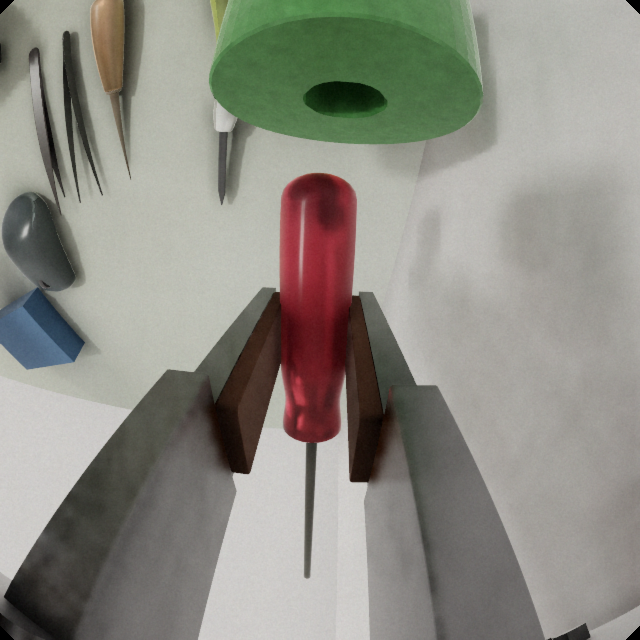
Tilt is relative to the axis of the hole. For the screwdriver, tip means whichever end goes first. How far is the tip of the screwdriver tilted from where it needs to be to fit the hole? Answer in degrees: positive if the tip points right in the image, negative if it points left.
-1.8°
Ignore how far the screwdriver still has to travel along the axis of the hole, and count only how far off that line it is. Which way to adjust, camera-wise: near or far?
Far.
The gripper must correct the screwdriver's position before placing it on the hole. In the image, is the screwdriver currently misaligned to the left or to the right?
To the left
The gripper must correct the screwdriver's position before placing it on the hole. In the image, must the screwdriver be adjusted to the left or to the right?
To the right
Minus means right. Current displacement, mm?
4.8 mm
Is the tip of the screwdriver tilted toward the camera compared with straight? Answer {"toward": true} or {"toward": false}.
{"toward": true}
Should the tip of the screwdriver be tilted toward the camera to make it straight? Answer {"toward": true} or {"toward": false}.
{"toward": false}
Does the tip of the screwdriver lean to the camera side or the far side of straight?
It leans to the camera side, by 3.2°.
